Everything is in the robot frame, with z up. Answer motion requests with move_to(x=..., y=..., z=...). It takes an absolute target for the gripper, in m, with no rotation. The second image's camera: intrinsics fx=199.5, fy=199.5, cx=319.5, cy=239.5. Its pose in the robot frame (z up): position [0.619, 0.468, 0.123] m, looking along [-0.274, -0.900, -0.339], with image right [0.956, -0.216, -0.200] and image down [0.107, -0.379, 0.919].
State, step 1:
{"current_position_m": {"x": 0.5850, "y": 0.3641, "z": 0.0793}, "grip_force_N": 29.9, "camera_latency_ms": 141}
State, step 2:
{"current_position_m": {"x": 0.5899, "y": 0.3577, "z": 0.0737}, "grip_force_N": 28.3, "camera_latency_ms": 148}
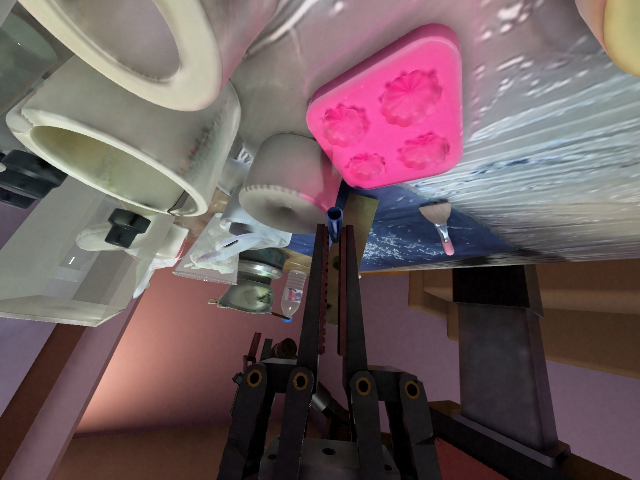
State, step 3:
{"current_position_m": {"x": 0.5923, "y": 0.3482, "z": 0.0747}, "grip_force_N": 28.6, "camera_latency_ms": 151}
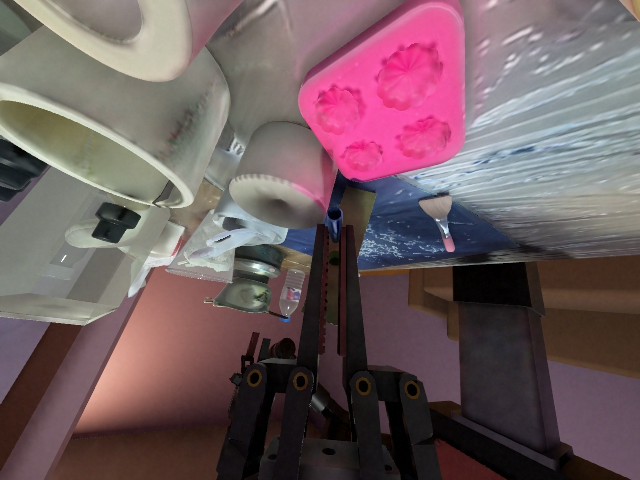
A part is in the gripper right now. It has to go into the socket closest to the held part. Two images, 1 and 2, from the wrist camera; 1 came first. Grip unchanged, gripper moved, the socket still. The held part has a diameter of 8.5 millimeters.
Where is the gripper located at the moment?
{"x": 0.5923, "y": 0.3482, "z": 0.0747}
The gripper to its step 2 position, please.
move_to(x=0.5899, y=0.3577, z=0.0737)
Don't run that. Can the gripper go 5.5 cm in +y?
move_to(x=0.5923, y=0.4032, z=0.0747)
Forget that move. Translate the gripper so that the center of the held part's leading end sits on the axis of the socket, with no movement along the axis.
move_to(x=0.5934, y=0.3480, z=0.0790)
